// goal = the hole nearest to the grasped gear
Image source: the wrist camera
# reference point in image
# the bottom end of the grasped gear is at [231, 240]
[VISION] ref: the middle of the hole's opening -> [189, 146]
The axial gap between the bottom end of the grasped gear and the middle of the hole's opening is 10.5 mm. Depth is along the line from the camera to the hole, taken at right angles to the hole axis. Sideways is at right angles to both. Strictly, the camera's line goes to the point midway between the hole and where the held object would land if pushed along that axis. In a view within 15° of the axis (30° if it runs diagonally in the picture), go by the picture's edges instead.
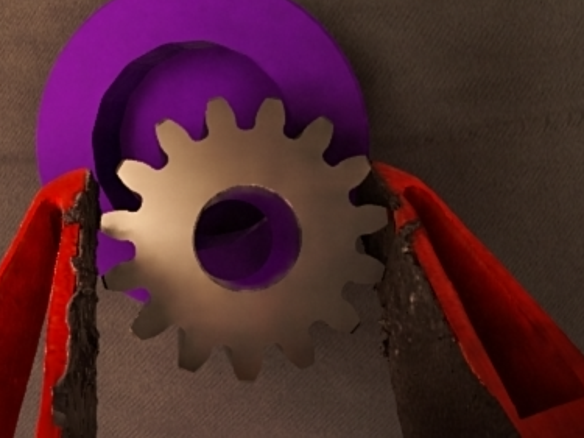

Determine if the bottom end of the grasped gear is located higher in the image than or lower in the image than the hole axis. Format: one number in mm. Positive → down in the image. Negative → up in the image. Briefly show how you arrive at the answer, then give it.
Leading end at [231, 240], hole at [189, 146]
Gap along the axis ≈ 10.5 mm
Pushed straight in, it lands at [243, 228]
Its miss has a component of 98.3 px down in the image
Scale that way ≈ 4.96 px/mm
Offset = 98.3 / 4.96 = 19.8 mm
=> 19.8
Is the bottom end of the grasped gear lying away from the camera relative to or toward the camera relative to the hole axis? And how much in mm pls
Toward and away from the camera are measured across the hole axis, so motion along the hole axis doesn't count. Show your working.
Leading end at [231, 240], hole at [189, 146]
Gap along the axis ≈ 10.5 mm
Pushed straight in, it lands at [243, 228]
Its miss has a component of 6.4 px toward the camera
Scale that way ≈ 4.87 px/mm
Offset = 6.4 / 4.87 = 1.3 mm
=> toward, 1.3 mm
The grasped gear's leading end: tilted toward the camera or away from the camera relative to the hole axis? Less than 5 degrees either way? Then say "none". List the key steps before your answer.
Leading end at [231, 240]
20 mm back along its center line: [243, 238]
If it were straight, that would be at [203, 267]
The difference has a component of 46.1 px toward the camera
At about 6.39 px/mm, that's 46.1 / 6.39 = 7.2 mm
Its rear end leans asin(7.2 / 20) = 21° that way, so its leading end points away from the camera
=> away
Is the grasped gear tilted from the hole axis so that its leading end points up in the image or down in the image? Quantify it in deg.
down, 3 degrees
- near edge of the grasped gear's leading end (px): [331, 183]
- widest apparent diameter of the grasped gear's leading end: 231 px
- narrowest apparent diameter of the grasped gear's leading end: 224 px
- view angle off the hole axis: 16 degrees
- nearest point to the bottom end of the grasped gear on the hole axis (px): [173, 150]
